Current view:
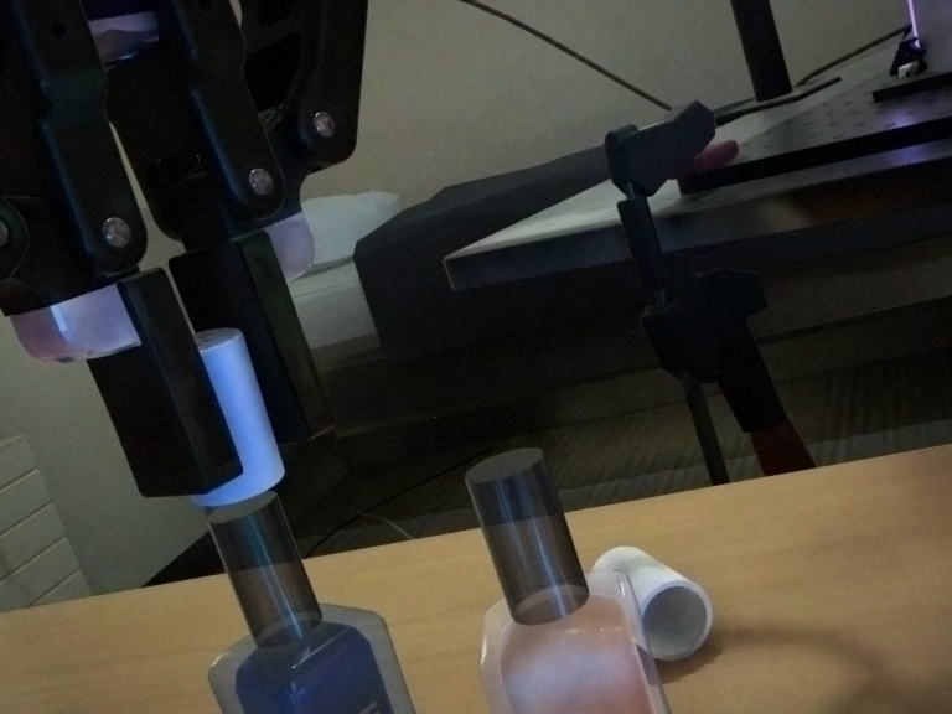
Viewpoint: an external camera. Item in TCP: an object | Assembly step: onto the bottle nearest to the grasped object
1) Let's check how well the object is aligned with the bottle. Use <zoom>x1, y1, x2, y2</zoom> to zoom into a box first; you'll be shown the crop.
<zoom>170, 420, 310, 560</zoom>
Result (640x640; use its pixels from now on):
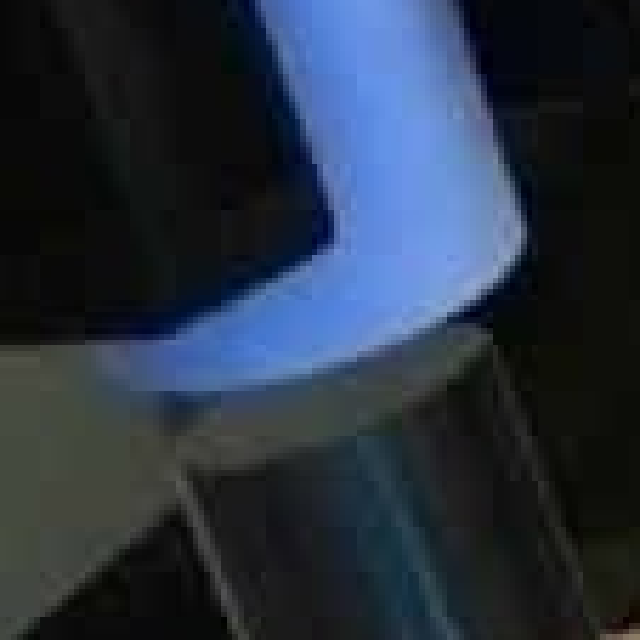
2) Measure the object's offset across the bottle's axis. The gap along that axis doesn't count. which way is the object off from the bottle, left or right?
right
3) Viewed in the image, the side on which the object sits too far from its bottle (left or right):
Right
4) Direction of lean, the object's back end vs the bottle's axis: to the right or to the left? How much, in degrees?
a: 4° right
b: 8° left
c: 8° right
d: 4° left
a
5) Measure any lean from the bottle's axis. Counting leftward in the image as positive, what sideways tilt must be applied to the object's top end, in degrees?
4°
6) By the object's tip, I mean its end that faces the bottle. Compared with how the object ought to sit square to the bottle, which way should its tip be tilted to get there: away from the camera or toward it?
Toward it
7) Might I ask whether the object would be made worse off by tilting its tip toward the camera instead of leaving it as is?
No
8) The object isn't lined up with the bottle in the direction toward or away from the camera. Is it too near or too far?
Too far
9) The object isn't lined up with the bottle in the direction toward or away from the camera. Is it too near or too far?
Too far
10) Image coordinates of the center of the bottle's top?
(327, 394)
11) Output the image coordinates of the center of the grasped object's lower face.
(314, 296)
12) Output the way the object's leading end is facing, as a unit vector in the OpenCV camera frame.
[0.22, 0.93, 0.28]
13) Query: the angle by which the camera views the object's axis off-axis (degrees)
71
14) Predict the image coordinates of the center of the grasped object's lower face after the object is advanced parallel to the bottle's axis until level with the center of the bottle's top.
(344, 375)
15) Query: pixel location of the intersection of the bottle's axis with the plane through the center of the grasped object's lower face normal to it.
(296, 314)
